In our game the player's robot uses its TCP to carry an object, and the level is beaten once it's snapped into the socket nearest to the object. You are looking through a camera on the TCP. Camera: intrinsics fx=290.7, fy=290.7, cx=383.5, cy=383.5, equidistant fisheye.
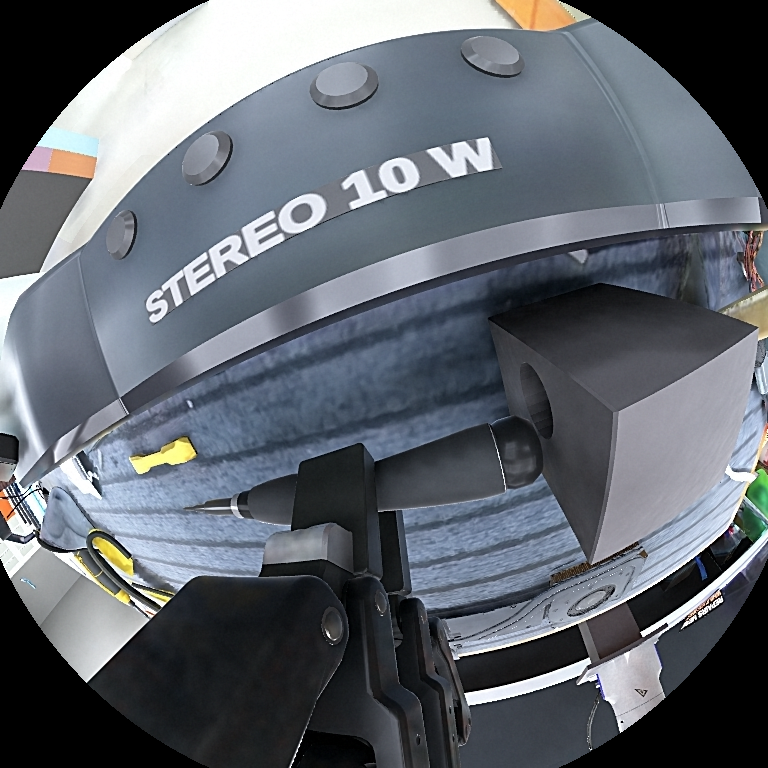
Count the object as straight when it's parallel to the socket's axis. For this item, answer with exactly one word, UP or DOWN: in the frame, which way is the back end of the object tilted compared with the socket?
UP
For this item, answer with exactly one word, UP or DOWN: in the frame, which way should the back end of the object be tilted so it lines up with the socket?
DOWN
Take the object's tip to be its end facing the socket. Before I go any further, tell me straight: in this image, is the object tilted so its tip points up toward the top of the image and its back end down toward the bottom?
No
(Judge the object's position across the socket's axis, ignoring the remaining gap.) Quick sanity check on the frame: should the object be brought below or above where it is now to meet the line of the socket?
Above
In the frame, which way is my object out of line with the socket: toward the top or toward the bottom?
bottom
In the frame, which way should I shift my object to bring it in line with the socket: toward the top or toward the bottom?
top
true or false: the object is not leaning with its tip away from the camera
true
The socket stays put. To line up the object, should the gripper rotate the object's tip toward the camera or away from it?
Rotate the tip 3° away from the camera.
